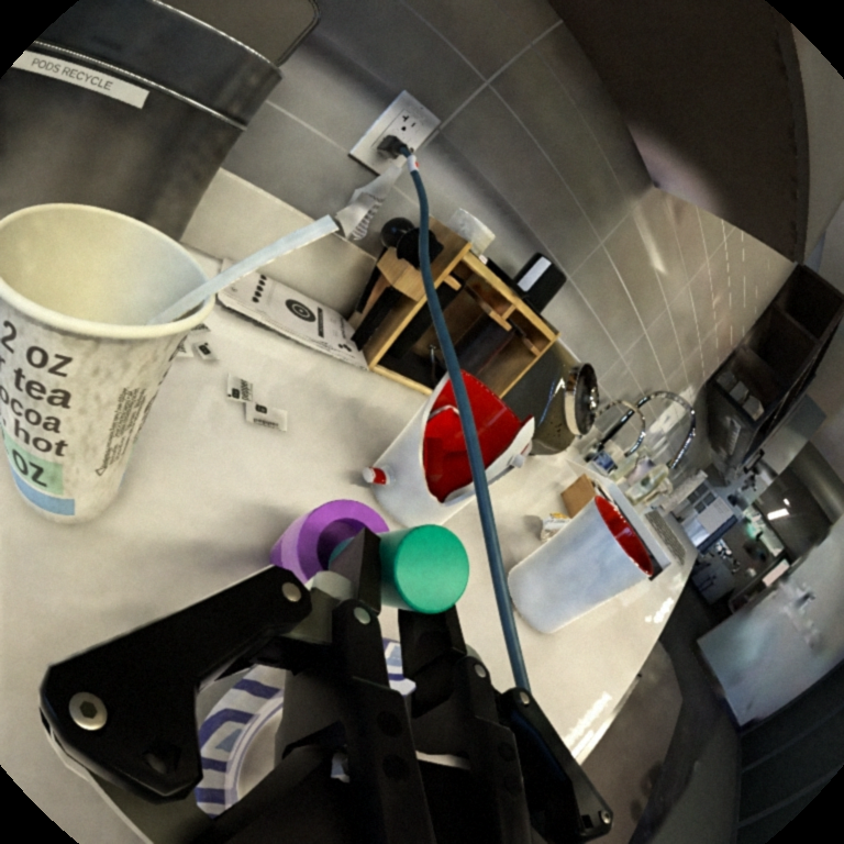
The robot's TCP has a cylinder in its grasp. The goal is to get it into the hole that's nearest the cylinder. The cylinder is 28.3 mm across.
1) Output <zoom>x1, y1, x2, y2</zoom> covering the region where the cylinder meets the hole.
<zoom>290, 470, 500, 680</zoom>
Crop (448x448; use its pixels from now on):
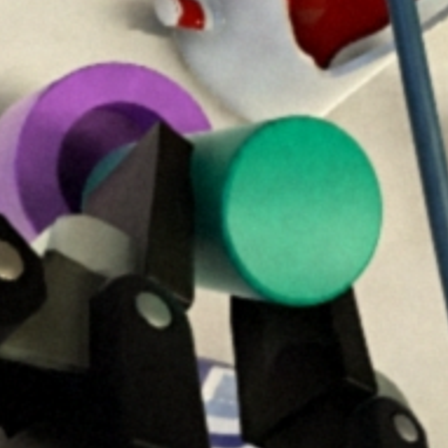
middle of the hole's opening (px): [125, 171]
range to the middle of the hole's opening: 17.1 cm

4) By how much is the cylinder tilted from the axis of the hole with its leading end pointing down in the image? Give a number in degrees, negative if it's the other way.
-1
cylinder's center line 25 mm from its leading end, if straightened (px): [197, 206]

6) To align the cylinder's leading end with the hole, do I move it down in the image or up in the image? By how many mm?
8.3 mm up

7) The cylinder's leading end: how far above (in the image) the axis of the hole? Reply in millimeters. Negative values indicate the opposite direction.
-8.3
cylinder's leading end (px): [144, 208]
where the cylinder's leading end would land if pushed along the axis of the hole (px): [143, 208]
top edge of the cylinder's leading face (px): [138, 142]
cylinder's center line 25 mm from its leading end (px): [198, 210]

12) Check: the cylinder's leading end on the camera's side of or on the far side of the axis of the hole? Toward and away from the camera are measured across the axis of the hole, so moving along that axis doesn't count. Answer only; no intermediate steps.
far side

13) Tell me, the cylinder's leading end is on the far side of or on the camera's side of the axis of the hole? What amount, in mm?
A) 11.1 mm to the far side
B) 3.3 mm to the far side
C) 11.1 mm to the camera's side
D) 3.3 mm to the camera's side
B
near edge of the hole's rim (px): [57, 175]
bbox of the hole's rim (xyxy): [56, 102, 189, 241]
